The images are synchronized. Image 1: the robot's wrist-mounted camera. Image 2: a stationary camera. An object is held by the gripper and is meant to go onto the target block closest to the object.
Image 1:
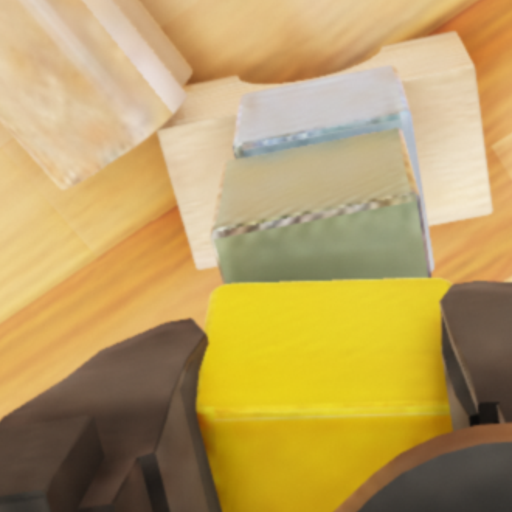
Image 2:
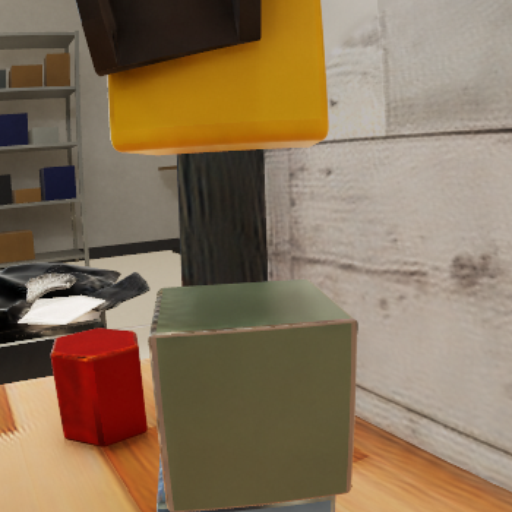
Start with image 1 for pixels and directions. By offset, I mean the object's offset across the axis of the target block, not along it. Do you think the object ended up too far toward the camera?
Yes
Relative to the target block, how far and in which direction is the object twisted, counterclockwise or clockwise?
It's twisted 10° clockwise.
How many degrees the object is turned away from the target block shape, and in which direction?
10° clockwise
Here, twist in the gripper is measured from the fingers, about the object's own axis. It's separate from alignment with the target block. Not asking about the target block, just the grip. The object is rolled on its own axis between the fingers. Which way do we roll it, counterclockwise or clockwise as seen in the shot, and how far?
Counterclockwise, 9°
